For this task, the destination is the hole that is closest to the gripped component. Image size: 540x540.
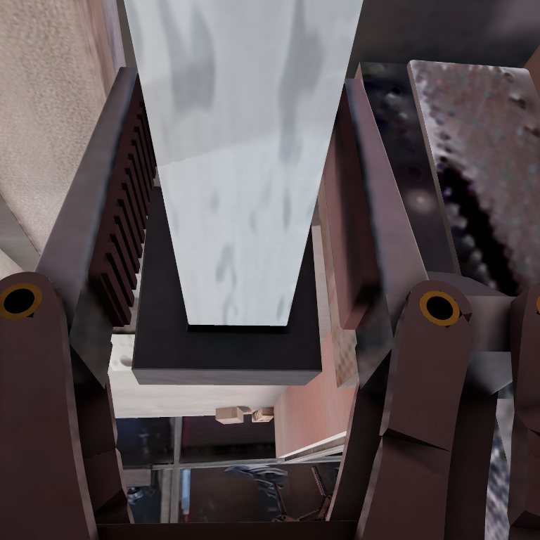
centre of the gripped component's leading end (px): (238, 305)
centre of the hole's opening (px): (239, 308)
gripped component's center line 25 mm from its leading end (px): (239, 276)
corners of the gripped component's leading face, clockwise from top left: (191, 285), (285, 287), (286, 326), (188, 325)
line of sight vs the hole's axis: 21°
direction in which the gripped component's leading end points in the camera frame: [-0.07, 0.53, 0.84]
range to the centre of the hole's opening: 20.5 cm
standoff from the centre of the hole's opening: 4.0 mm
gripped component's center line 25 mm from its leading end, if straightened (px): (244, 283)
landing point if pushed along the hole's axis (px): (237, 308)

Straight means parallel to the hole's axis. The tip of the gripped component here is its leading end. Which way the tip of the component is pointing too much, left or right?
It points too much to the right.

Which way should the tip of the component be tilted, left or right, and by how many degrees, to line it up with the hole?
Left, 7 degrees

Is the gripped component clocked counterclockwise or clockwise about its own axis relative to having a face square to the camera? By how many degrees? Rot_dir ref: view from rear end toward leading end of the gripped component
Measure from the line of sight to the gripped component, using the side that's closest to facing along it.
0°

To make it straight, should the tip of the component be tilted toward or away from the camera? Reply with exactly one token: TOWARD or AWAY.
AWAY

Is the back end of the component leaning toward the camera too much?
No

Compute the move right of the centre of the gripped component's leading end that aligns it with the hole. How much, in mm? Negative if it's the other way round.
0.7
